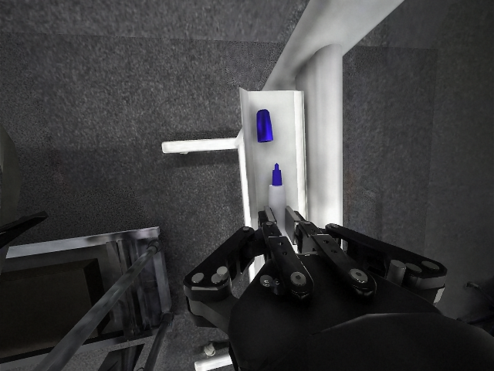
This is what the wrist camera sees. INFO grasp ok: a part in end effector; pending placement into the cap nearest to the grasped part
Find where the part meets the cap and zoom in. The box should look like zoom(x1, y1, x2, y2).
zoom(220, 110, 320, 210)
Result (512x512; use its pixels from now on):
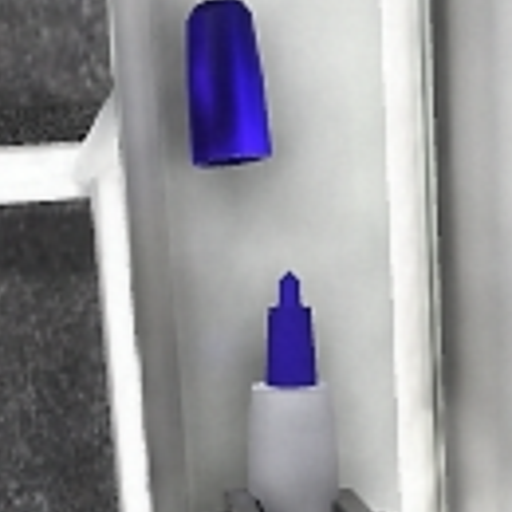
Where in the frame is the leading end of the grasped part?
(288, 270)
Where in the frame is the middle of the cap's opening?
(232, 161)
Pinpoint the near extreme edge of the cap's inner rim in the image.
(230, 157)
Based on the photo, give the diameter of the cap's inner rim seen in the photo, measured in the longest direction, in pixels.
62
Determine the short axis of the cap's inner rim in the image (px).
7
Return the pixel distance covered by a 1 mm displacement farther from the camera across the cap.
0.6
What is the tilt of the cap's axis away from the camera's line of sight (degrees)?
83
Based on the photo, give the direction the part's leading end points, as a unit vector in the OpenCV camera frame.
[-0.05, -0.99, -0.14]
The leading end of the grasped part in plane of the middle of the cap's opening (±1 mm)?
no
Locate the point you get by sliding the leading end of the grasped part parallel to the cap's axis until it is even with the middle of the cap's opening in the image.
(278, 154)
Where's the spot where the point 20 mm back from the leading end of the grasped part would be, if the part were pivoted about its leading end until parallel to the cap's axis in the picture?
(297, 373)
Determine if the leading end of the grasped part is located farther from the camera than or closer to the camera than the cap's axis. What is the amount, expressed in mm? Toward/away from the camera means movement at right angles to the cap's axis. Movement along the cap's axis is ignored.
Unclear from this view: somewhere between 24.0 mm closer and 1.0 mm farther. A closer look or another angle would help.
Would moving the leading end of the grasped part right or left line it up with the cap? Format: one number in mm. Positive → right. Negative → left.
-8.8
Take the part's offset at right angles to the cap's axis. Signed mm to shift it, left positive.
8.8 mm
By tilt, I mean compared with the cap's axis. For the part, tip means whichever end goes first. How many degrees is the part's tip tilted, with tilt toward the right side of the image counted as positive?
4°
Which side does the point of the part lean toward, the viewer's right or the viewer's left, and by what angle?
The viewer's right, 4°
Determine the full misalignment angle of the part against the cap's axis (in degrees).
4
